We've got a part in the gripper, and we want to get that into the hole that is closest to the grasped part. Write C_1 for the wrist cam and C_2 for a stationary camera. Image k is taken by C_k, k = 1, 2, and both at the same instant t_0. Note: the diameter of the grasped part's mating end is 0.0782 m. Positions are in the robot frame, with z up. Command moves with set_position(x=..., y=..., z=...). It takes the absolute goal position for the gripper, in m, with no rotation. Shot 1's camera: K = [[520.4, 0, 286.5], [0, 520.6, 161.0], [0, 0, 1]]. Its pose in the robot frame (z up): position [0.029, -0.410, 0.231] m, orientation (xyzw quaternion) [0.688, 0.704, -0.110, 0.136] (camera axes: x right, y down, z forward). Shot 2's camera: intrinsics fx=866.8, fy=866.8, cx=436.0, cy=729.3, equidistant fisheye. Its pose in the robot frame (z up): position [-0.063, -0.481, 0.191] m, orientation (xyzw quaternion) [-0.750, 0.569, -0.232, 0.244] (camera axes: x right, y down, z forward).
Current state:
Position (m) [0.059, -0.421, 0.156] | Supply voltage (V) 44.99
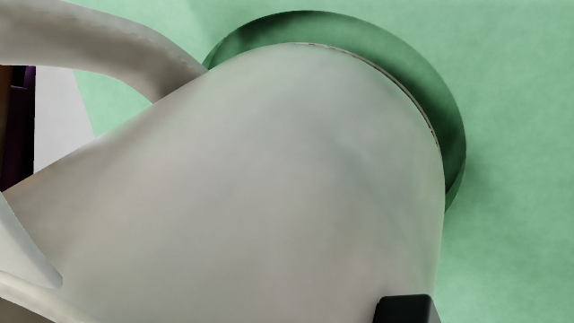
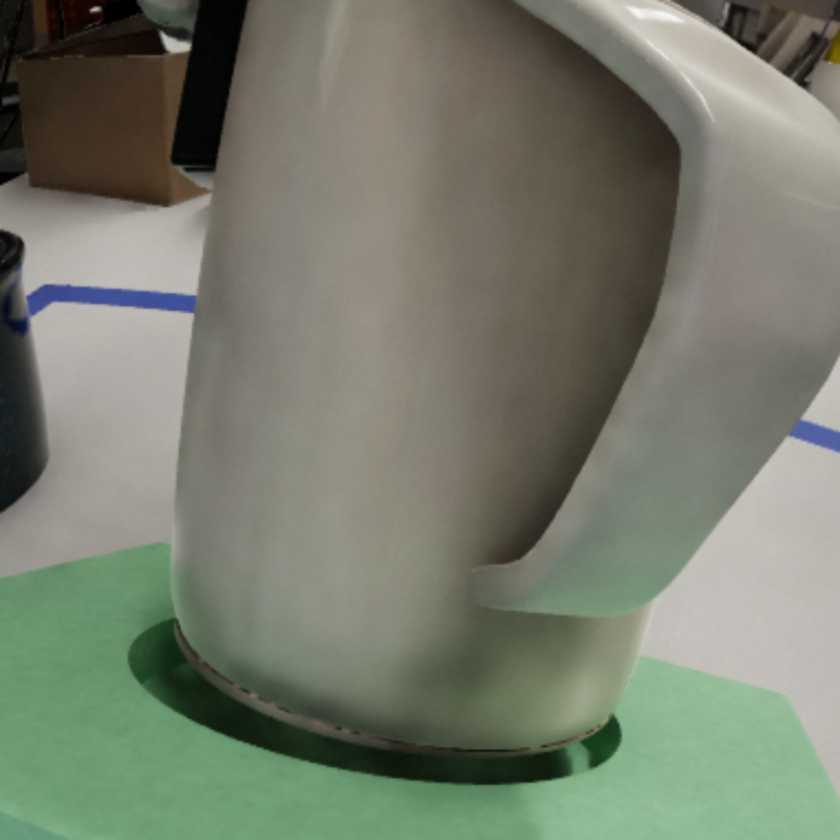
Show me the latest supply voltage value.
44.99 V
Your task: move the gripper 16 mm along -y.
set_position(x=0.059, y=-0.437, z=0.156)
